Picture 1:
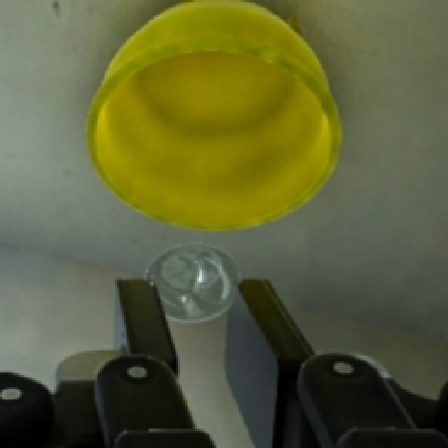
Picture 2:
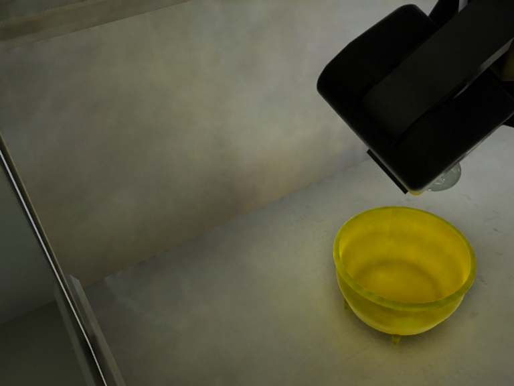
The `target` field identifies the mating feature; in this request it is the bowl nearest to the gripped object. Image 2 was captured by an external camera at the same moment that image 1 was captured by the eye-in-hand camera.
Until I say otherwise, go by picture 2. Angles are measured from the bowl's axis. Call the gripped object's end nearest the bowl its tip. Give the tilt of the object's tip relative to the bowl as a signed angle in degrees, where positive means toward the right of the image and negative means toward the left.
+3°
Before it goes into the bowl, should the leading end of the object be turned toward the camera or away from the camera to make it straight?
toward
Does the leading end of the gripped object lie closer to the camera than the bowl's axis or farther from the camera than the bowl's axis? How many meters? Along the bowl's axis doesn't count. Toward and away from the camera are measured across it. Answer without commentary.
0.0010 m closer
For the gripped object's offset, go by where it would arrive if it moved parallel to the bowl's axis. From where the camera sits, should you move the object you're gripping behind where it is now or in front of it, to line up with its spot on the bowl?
Behind
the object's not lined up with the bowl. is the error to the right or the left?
to the right
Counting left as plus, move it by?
5.6 mm
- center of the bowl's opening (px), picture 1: (209, 147)
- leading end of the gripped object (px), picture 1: (190, 269)
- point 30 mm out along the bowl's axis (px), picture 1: (201, 241)
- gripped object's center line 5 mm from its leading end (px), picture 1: (193, 289)
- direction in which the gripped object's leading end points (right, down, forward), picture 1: [-0.01, -0.71, 0.71]
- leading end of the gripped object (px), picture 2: (431, 176)
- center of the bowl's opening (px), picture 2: (403, 251)
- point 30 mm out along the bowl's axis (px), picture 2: (412, 197)
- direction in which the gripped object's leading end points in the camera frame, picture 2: [0.17, 0.65, 0.74]
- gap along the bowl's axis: 0.0425 m
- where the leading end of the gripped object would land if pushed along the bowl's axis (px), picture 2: (416, 255)
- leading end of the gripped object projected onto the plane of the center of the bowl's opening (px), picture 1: (203, 129)
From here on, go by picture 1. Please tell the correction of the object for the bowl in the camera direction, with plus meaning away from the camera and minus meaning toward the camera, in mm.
+5.5 mm
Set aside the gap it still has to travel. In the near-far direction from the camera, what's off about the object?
It's too near the camera.
